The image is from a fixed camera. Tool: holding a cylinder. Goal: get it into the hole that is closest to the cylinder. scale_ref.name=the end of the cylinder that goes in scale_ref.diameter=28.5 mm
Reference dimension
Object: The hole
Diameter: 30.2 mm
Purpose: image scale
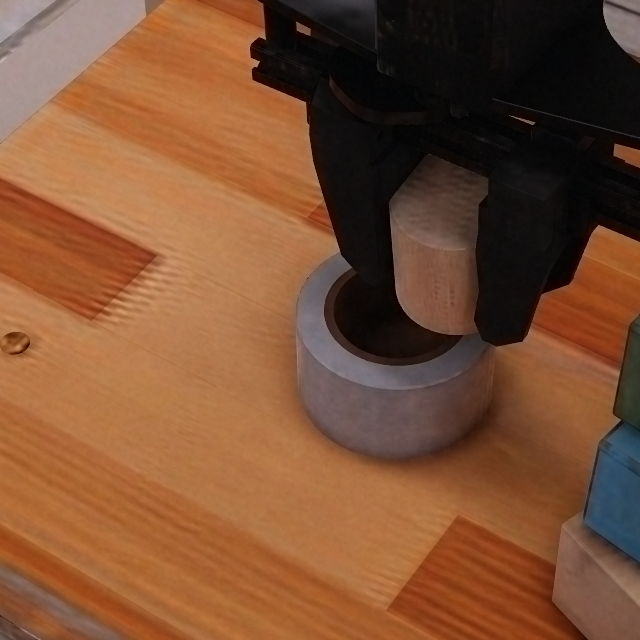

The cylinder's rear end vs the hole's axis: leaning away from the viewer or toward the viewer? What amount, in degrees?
toward, 6°
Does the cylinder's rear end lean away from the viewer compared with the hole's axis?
no
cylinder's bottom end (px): (458, 286)
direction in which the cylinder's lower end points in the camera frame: [0.08, 0.59, 0.80]
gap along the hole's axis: 17.2 mm
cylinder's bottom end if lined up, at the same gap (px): (398, 259)
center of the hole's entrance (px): (396, 309)
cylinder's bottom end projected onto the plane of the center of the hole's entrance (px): (455, 336)
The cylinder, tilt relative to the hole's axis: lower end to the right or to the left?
right
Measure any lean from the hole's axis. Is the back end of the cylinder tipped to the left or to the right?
left
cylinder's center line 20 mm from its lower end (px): (456, 230)
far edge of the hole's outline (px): (399, 263)
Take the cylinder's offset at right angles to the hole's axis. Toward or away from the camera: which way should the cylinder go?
Away from the camera
